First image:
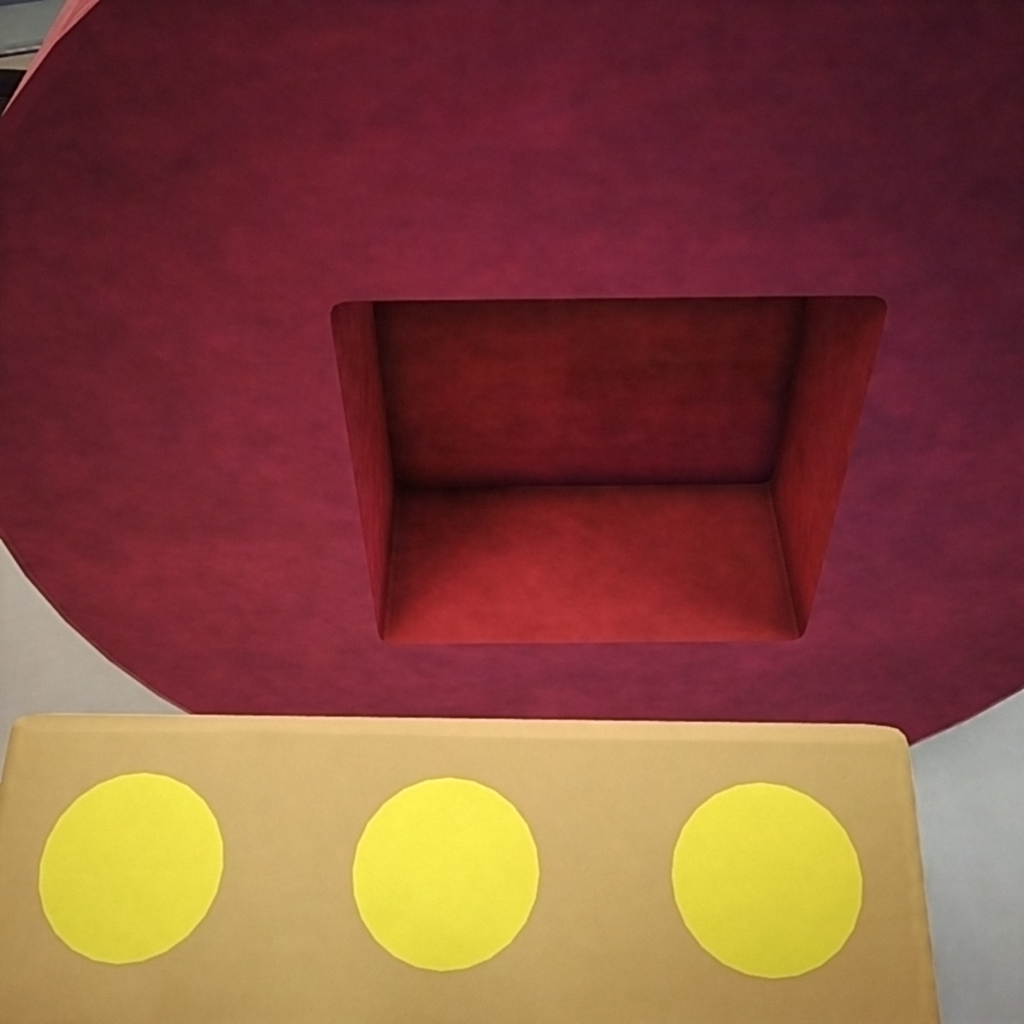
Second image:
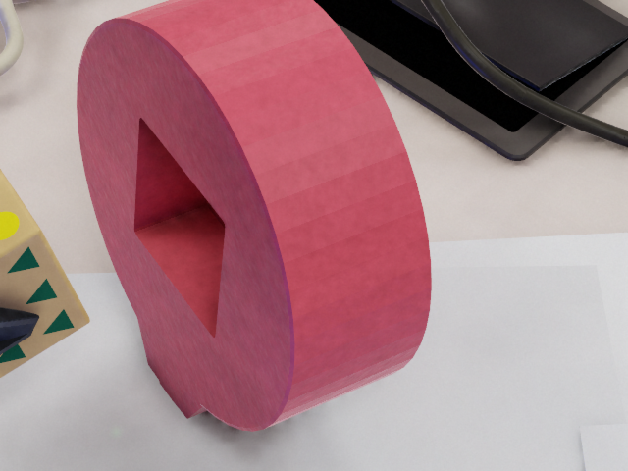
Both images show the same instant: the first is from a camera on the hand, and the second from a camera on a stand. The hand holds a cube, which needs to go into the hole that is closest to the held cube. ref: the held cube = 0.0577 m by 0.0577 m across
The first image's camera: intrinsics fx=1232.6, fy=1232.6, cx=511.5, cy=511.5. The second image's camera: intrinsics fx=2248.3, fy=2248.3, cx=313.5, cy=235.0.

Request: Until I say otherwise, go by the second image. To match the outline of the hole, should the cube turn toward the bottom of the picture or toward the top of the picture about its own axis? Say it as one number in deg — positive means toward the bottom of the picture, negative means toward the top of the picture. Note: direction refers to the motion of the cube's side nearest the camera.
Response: 1

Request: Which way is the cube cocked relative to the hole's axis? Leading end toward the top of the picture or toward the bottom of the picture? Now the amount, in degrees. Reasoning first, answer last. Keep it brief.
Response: Leading end at [30, 221]
10 mm back along its center line: [5, 237]
If it were straight, that would be at [4, 231]
The difference has a component of 5.8 px toward the bottom of the picture
At about 2.98 px/mm, that's 5.8 / 2.98 = 1.9 mm
Its tail end leans asin(1.9 / 10) = 11° that way, so its leading end points toward the top of the picture
=> Up, 11°

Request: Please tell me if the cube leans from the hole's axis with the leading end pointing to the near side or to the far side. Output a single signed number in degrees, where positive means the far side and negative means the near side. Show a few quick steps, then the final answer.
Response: If it were straight, the cube would be seen about 72° from end-on
It's seen about 88° from end-on
Its tail end leans 88 - 72 = 16° to the far side, so its leading end points to the near side
=> -16

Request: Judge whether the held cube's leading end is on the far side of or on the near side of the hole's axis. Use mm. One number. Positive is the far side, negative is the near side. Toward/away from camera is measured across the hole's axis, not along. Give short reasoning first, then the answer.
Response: The second image: leading end at [30, 221], hole at [177, 228]
The first image: leading end at [479, 798], hole at [598, 494]
Let g be the gap along the axis, d the offset away from the second image's camera, and s the offset downward in the second image
s ≈ -19.7 mm
In the second image it looks 45.5 mm out along the axis: 0.93 g + 0.37 d + 0.01 s = 45.5
In the first image it looks -11.7 mm across the axis (right is positive): -0.7 d + 0.71 s = -11.7
Solving: g = 50.4 mm, d = -3.3 mm
=> -3.3
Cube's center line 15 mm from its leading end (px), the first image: [472, 989]
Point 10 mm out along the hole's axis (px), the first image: [602, 556]
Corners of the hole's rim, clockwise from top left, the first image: [327, 301], [891, 295], [803, 640], [379, 644]
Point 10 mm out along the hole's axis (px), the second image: [152, 237]
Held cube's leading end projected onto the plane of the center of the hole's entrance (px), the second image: [161, 173]
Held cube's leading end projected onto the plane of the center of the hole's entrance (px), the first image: [488, 401]
